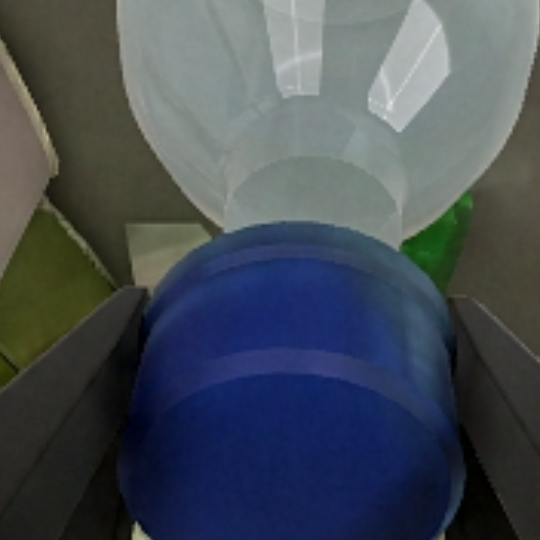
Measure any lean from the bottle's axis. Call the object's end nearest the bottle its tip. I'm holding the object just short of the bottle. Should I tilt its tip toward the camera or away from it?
Toward the camera.
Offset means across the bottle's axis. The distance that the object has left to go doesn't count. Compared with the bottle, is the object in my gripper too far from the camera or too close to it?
It's too close to the camera.
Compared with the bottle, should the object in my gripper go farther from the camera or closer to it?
It should go farther from the camera.
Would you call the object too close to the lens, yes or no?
Yes
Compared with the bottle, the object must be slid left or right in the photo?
Right
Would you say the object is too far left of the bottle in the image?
Yes
